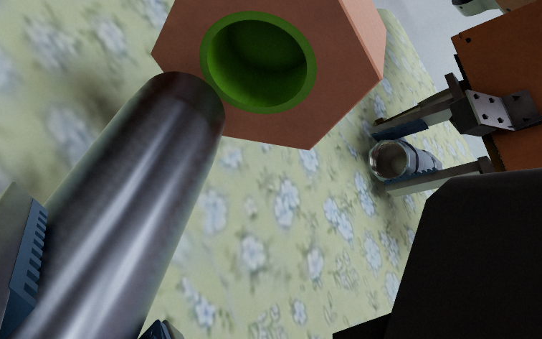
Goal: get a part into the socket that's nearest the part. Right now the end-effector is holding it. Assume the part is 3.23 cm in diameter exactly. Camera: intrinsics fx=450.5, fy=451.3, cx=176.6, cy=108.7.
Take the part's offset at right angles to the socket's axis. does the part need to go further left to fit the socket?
no
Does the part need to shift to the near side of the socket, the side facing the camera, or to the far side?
near
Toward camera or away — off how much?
9.3 mm away from the camera.
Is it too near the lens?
No
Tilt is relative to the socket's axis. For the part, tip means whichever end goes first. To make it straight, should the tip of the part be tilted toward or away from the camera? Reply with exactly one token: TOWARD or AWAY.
TOWARD
